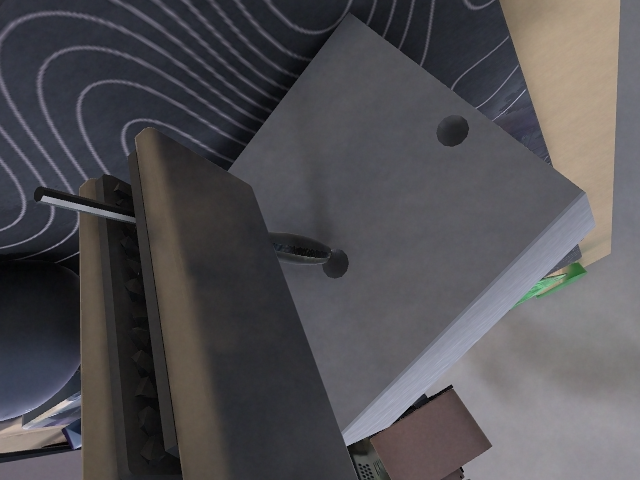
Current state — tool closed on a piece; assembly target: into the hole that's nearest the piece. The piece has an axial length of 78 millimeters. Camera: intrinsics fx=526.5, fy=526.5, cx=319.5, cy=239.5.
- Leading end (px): (323, 253)
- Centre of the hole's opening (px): (335, 263)
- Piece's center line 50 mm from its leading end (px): (187, 228)
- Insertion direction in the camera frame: [0.50, 0.13, 0.86]
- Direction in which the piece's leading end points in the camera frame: [0.49, 0.11, 0.86]
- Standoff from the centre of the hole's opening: 1.8 mm
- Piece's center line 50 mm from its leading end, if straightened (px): (186, 224)
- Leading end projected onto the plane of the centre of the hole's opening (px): (326, 254)
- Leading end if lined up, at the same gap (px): (331, 262)
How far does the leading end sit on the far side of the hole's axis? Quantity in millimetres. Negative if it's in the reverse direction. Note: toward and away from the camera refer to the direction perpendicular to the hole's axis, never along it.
3.0
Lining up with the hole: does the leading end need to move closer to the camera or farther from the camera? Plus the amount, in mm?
Closer, 3.0 mm
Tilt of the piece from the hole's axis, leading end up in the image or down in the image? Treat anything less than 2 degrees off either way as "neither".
neither
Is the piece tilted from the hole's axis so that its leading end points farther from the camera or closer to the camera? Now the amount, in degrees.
0 degrees
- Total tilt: 1 degree
